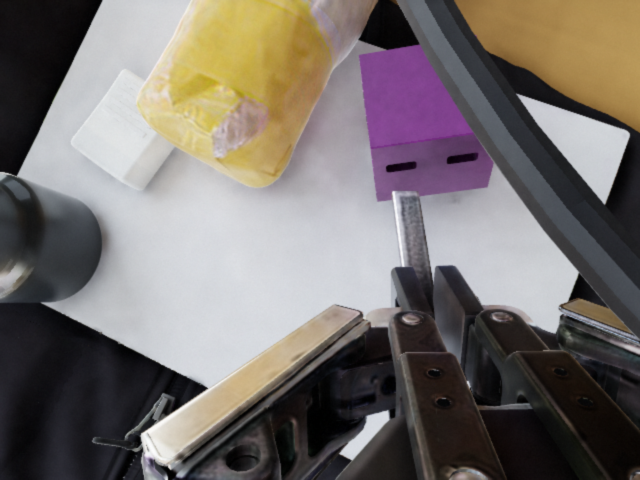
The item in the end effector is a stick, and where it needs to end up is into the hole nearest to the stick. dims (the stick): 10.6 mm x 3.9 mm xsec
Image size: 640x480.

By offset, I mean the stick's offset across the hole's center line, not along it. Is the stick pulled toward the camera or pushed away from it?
pushed

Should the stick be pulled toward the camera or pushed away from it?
pulled

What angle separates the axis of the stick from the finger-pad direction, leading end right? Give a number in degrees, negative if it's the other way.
-2

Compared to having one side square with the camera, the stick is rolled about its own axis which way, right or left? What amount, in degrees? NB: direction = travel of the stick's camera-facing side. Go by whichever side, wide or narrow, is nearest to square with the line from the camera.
16 degrees right

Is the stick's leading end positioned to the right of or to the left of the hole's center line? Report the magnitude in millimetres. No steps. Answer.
0.2 mm left

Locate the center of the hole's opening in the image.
(401, 167)

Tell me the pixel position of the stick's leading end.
(404, 192)

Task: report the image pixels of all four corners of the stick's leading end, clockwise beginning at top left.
(392, 189), (419, 189), (416, 194), (390, 195)

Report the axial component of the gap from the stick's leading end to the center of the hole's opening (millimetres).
10.7

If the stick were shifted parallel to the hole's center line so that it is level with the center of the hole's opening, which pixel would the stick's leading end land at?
(401, 170)

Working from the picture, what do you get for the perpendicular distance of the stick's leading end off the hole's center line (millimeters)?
2.1
